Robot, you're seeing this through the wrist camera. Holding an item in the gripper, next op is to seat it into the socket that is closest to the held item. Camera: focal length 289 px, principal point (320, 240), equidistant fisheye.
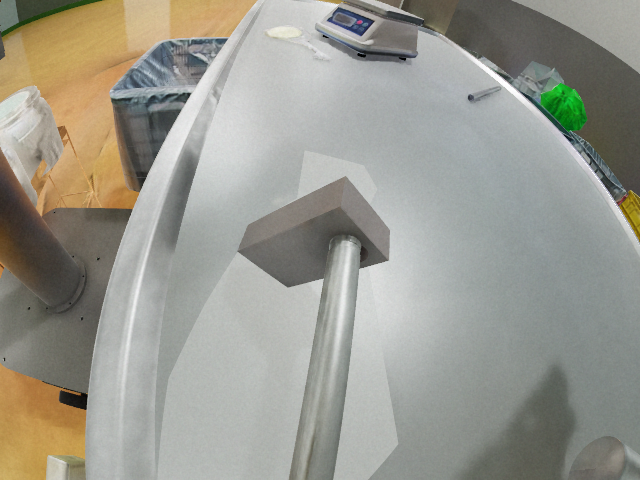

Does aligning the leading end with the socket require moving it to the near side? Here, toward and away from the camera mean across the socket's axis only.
No
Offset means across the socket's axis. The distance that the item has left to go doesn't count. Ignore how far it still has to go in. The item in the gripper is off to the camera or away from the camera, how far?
To the camera, 10 mm.
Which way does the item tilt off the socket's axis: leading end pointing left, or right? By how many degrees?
Left, 1 degree
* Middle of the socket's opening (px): (351, 253)
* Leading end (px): (345, 243)
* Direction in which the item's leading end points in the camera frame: [0.15, -0.78, 0.61]
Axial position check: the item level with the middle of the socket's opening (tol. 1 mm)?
Yes
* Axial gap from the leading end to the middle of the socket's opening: 0 mm
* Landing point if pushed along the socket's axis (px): (345, 243)
